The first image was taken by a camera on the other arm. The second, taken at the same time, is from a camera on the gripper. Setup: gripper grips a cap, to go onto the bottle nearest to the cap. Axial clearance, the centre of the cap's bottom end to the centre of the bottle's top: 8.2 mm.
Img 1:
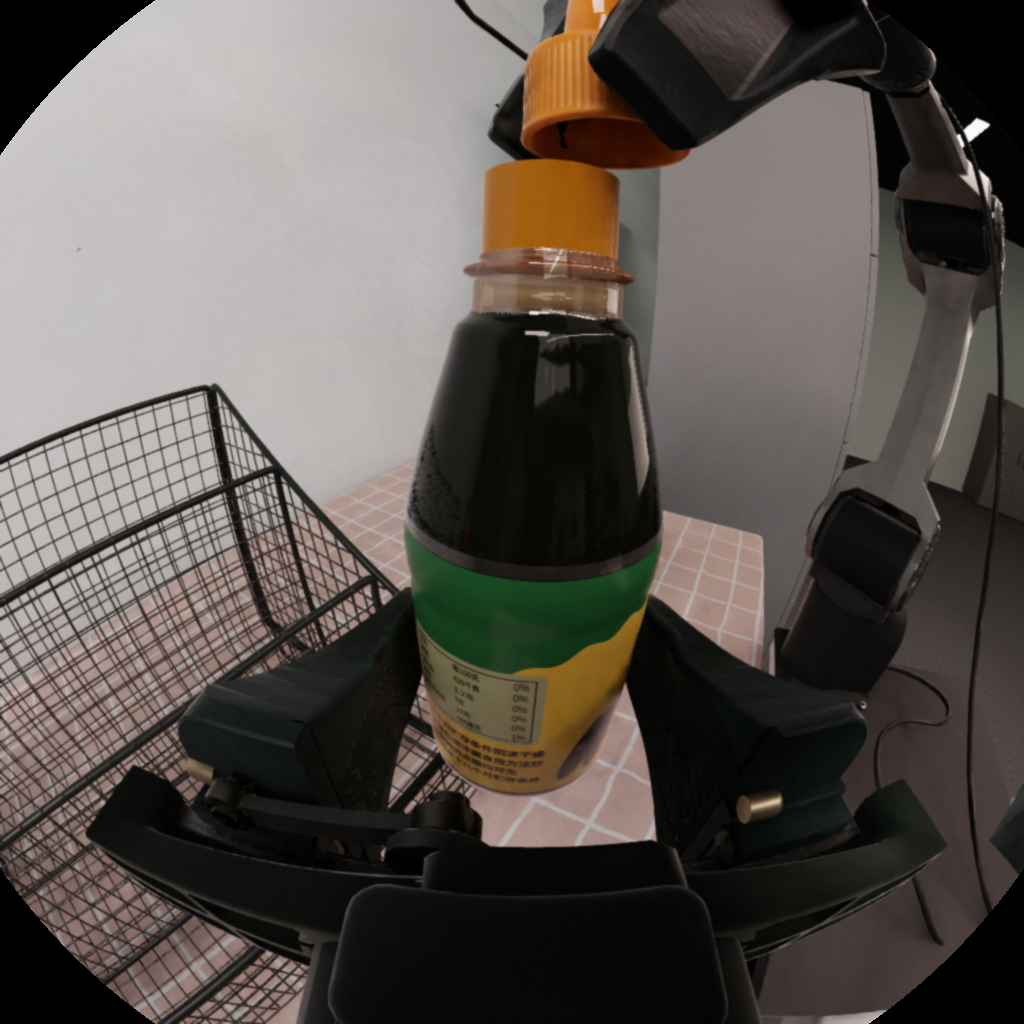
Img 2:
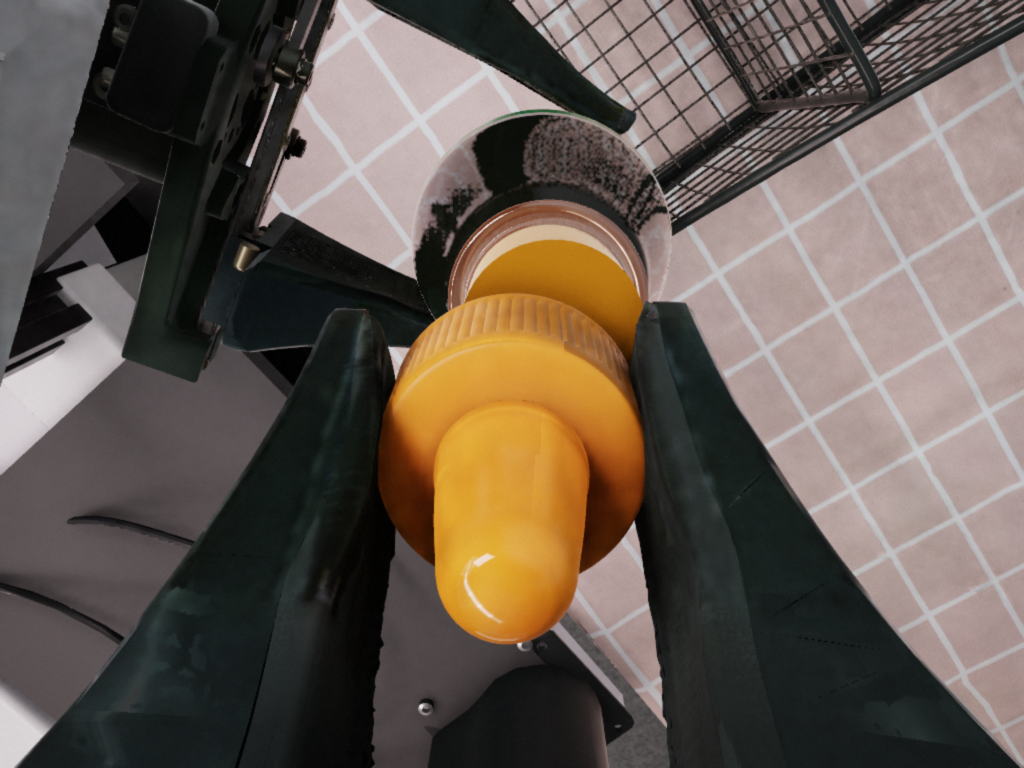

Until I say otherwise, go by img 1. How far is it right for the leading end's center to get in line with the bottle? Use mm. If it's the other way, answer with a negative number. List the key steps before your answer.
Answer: Leading end at (606, 146), bottle at (551, 180)
Gap along the axis ≈ 8.2 mm
Pushed straight on, it lands at (605, 183)
Its miss has a component of 54.3 px right
Scale that way ≈ 5.43 px/mm
Offset = 54.3 / 5.43 = 10.0 mm
Final answer: -10.0
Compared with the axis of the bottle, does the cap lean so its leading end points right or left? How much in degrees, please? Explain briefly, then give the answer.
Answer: Leading end at (606, 146)
10 mm back along its center line: (605, 103)
If it were straight, that would be at (606, 104)
The difference has a component of 0.9 px left
At about 5.31 px/mm, that's 0.9 / 5.31 = 0.2 mm
Its back end leans asin(0.2 / 10) = 1° that way, so its leading end points right
Final answer: 1° right
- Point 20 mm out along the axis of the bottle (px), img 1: (553, 93)
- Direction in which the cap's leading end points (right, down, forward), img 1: [-0.01, 0.88, 0.47]
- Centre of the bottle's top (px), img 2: (552, 333)
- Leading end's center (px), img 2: (514, 412)
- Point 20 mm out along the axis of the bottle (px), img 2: (558, 378)
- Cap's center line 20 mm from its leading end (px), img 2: (510, 473)
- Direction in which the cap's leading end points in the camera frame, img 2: [0.02, -0.29, 0.96]
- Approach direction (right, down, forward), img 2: [0.02, -0.31, 0.95]
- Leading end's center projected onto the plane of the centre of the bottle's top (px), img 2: (515, 392)
